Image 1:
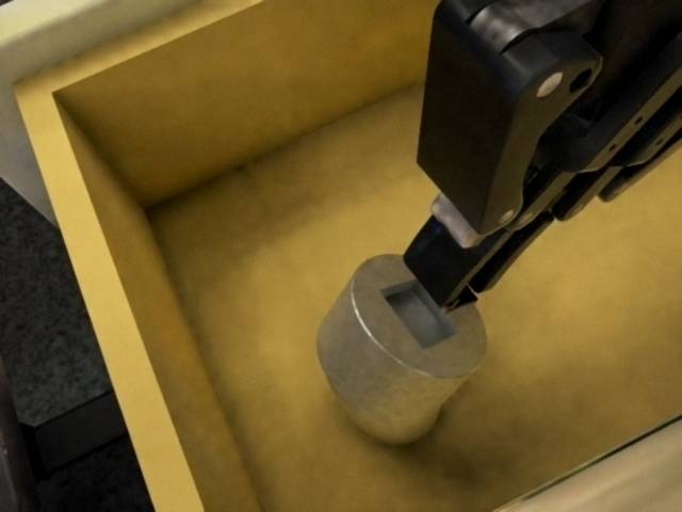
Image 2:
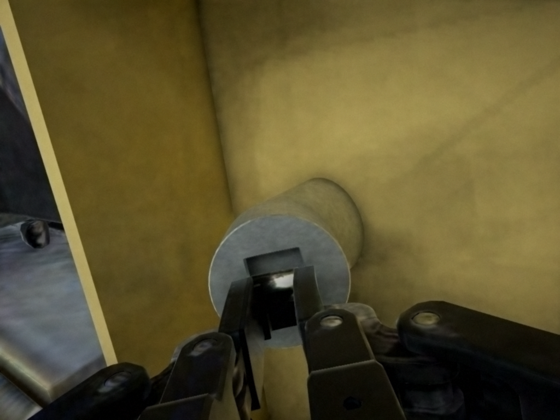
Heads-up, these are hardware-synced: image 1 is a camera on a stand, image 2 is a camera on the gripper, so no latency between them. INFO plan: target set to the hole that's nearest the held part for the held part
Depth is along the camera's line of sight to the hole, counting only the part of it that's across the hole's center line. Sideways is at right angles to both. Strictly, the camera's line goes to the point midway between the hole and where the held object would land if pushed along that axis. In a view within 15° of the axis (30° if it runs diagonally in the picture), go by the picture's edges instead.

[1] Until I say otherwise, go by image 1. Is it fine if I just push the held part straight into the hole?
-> Yes. It's lined up and straight, so slide it straight in.
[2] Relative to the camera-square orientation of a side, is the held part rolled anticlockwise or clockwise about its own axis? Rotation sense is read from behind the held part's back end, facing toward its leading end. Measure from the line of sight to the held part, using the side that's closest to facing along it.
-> Clockwise
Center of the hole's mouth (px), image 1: x=421, y=311
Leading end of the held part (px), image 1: x=442, y=285
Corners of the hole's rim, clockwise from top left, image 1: x=378, y=289, x=420, y=277, x=463, y=331, x=422, y=349
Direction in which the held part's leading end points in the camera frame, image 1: [-0.39, 0.66, 0.64]
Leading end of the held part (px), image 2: x=281, y=298
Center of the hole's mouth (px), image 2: x=279, y=284
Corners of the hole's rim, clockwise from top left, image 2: x=242, y=258, x=301, y=245, x=315, y=309, x=258, y=320
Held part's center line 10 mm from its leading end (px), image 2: x=280, y=311
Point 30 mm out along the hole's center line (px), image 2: x=279, y=321
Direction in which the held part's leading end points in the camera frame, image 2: [0.02, -0.18, 0.98]
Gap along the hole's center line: 14.1 mm
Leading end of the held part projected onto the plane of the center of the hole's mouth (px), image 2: x=281, y=283
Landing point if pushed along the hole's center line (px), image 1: x=422, y=310
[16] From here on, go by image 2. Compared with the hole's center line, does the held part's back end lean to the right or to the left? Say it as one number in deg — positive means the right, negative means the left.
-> -2
